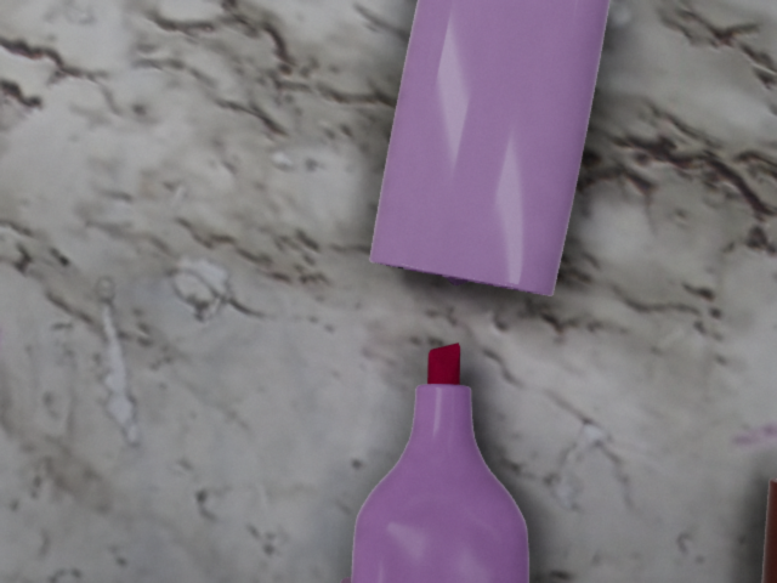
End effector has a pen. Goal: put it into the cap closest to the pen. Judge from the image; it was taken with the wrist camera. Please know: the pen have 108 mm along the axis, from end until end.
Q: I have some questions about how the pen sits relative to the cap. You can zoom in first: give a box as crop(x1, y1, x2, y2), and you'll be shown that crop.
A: crop(250, 123, 710, 583)
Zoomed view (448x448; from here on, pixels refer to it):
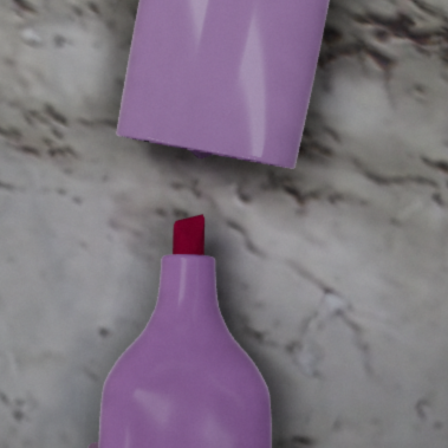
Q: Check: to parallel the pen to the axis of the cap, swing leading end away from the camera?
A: no
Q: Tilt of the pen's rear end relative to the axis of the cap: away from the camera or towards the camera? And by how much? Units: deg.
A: towards, 12.5°
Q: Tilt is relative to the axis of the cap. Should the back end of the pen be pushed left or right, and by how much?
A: Left, 9.5°
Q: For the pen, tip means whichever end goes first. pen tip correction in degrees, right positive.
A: 9.5
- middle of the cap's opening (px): [204, 152]
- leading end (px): [189, 213]
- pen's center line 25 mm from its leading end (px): [185, 406]
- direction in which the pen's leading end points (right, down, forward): [0.03, -0.98, 0.20]
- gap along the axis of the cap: 9 mm
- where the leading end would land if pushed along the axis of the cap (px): [201, 151]
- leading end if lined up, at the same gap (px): [192, 215]
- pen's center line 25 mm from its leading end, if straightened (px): [154, 394]
